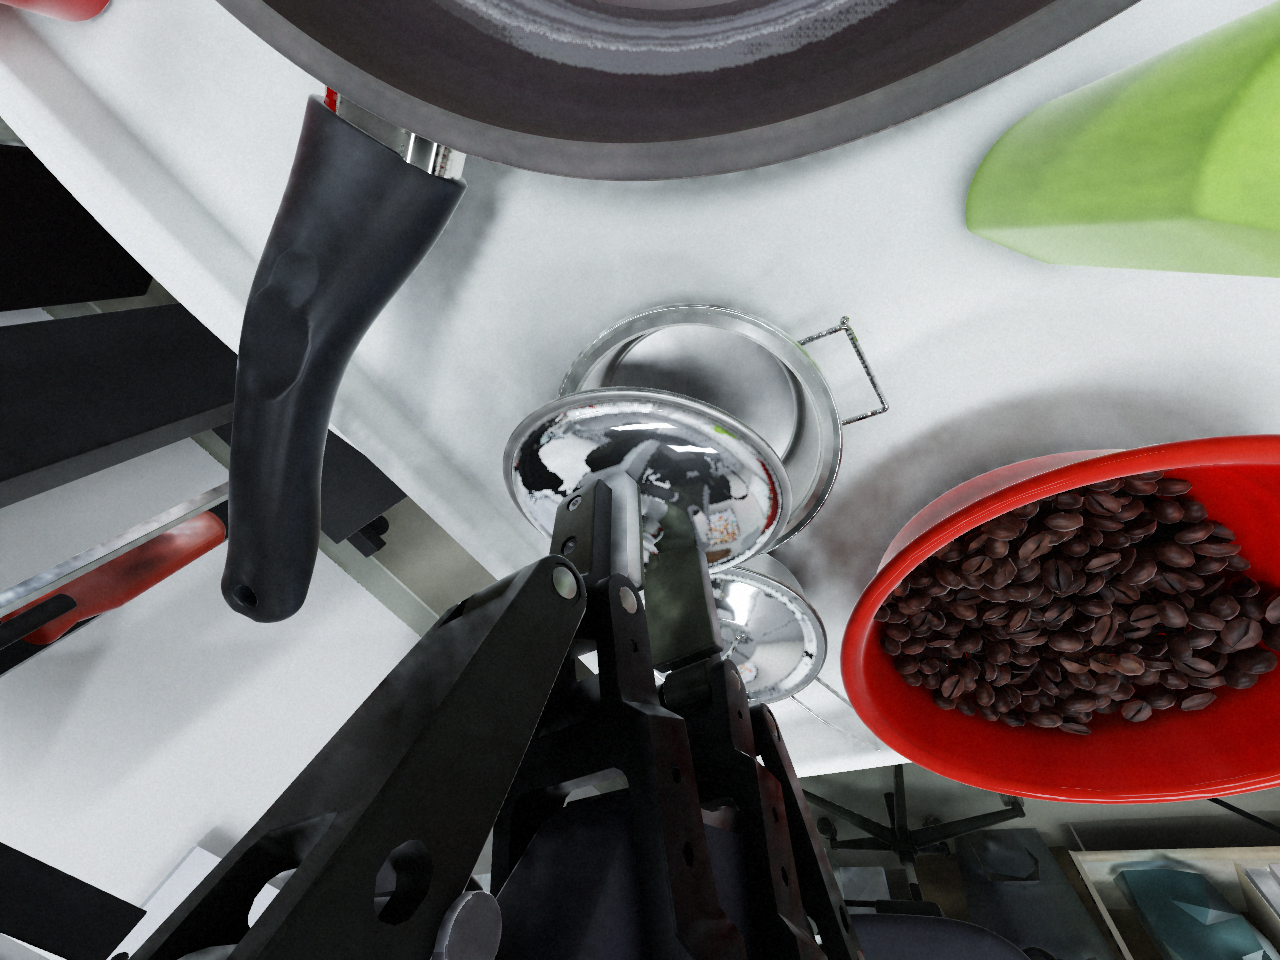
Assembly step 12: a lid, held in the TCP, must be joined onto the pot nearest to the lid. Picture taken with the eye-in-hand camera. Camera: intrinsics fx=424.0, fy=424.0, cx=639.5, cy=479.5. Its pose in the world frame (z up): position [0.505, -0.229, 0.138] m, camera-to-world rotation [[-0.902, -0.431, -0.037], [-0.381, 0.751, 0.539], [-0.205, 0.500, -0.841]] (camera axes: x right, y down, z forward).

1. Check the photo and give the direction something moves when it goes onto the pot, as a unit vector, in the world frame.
[0.00, 0.00, -1.00]
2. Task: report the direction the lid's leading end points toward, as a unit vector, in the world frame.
[0.16, -0.27, -0.95]
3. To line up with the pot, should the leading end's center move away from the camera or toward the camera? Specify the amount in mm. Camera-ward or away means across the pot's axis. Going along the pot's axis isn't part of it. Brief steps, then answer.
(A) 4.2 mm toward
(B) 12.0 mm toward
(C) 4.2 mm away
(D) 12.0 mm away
Leading end at (643,500), pot at (687,456)
Gap along the axis ≈ 16.9 mm
Pushed straight on, it lands at (652,476)
Its miss has a component of 28.9 px away from the camera
Scale that way ≈ 2.4 px/mm
Offset = 28.9 / 2.4 = 12.0 mm
=> B
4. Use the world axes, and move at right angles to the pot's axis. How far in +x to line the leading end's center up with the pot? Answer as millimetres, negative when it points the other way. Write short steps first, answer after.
Move right ≈ 10.0 mm, along [-0.99, -0.17, 0.00]
Move away from the camera ≈ -12.0 mm, along [-0.17, 0.99, 0.00]
x: 10.0 × -0.99 + -12.0 × -0.17 = -7.9 mm
=> -7.9
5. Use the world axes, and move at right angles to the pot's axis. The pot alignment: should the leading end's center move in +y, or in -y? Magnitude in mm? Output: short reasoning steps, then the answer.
Move right ≈ 10.0 mm, along [-0.99, -0.17, 0.00]
Move away from the camera ≈ -12.0 mm, along [-0.17, 0.99, 0.00]
y: 10.0 × -0.17 + -12.0 × 0.99 = -13.6 mm
=> -y, 13.6 mm
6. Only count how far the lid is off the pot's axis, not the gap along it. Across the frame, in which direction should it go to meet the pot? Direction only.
right
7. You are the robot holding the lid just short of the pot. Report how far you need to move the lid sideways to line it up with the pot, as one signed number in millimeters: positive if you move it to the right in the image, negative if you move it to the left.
+10.0 mm
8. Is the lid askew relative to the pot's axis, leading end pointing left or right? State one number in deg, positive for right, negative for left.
-7
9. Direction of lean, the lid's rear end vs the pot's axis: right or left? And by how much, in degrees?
Right, 7°
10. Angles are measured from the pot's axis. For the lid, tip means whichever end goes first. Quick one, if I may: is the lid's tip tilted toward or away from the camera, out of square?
Toward
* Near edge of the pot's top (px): (736,307)
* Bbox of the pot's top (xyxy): [552, 302, 843, 566]
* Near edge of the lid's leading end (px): (679,391)
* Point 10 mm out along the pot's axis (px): (683,470)
